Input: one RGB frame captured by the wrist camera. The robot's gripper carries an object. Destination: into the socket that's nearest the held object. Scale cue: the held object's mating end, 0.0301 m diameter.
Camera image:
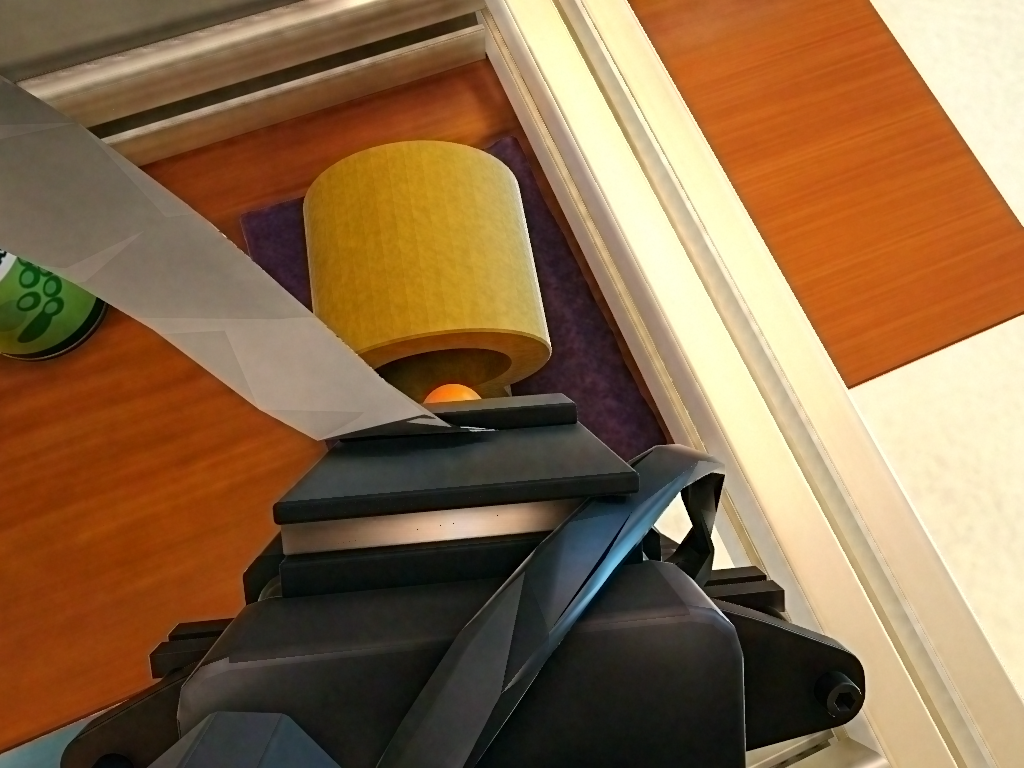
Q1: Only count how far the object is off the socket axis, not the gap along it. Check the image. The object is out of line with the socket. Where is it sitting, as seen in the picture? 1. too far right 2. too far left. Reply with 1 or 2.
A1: 1

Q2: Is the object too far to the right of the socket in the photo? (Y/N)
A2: Y

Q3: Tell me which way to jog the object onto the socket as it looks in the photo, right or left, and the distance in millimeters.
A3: Left, 1.9 millimeters

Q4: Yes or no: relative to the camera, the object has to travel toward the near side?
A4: No

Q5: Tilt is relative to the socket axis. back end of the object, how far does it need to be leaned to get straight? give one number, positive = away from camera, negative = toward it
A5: -9.2°
